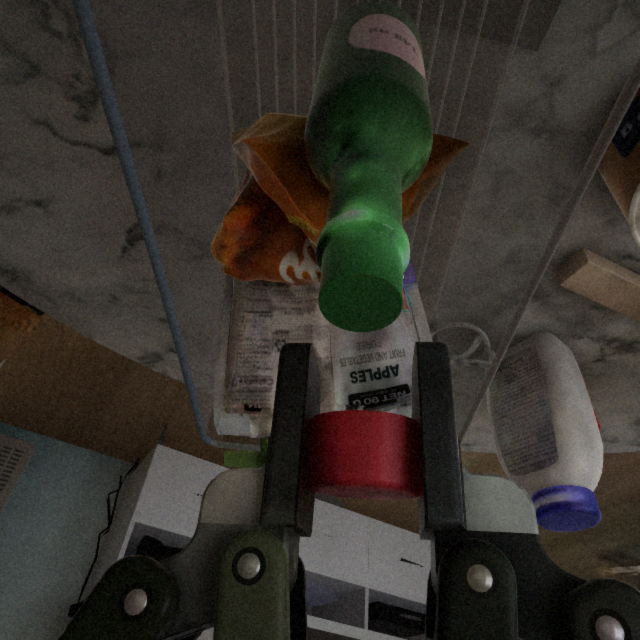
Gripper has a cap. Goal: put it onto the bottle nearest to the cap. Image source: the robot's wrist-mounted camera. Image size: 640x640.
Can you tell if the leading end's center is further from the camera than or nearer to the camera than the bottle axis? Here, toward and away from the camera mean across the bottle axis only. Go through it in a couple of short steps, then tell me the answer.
Leading end at (364, 424), bottle at (360, 304)
Gap along the axis ≈ 30.9 mm
Pushed straight on, it lands at (367, 319)
Its miss has a component of 14.4 px further from the camera
Scale that way ≈ 2.72 px/mm
Offset = 14.4 / 2.72 = 5.3 mm
=> further

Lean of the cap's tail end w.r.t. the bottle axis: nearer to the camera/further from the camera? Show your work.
Leading end at (364, 424)
10 mm back along its center line: (362, 472)
If it were straight, that would be at (362, 468)
The difference has a component of 6.5 px further from the camera
At about 2.23 px/mm, that's 6.5 / 2.23 = 2.9 mm
Its tail end leans asin(2.9 / 10) = 17° that way, so its leading end points nearer to the camera
=> further

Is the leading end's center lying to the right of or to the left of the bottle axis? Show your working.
Leading end at (364, 424), bottle at (360, 304)
Gap along the axis ≈ 30.9 mm
Pushed straight on, it lands at (367, 319)
Its miss has a component of 7.9 px to the right
Scale that way ≈ 3.95 px/mm
Offset = 7.9 / 3.95 = 2.0 mm
=> right

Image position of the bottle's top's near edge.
(361, 272)

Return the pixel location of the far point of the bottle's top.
(359, 332)

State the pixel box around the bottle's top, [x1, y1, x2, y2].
[318, 273, 402, 332]

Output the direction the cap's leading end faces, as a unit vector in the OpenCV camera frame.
[0.07, -0.90, 0.43]
